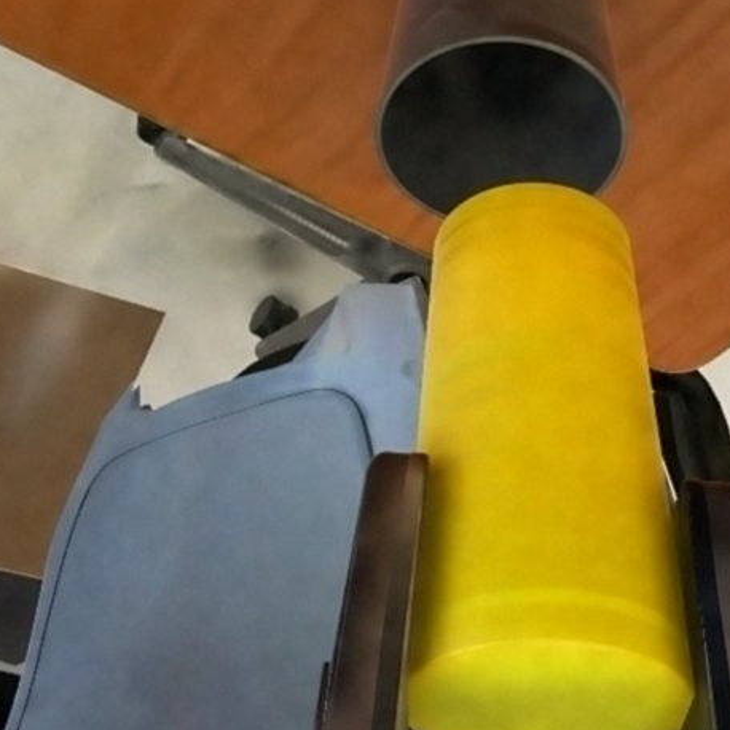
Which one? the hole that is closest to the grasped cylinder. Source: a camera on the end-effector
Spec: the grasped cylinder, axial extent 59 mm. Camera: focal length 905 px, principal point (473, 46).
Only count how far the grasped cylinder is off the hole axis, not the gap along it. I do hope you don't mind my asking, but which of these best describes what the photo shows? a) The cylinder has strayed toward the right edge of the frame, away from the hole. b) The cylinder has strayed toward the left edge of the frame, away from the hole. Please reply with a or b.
a
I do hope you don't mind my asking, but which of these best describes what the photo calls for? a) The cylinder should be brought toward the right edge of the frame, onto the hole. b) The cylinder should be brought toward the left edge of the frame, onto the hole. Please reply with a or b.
b
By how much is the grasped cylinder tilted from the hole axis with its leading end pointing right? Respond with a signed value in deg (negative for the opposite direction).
0
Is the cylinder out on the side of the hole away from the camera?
Yes
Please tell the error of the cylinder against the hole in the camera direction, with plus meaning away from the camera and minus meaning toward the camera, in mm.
+1.7 mm
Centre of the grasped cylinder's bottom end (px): (531, 253)
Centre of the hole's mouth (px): (500, 141)
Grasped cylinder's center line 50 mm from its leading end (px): (542, 609)
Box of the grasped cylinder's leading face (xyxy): [434, 181, 629, 316]
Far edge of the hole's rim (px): (502, 226)
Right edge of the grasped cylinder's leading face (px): (629, 253)
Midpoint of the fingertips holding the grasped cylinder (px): (547, 507)
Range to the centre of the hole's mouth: 15.7 cm
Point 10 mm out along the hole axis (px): (500, 181)
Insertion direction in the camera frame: [0.03, -0.57, 0.82]
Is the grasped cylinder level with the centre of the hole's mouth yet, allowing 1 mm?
No
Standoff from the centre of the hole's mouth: 24.0 mm
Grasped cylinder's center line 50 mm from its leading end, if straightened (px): (540, 609)
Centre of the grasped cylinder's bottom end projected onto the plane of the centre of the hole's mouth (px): (528, 148)
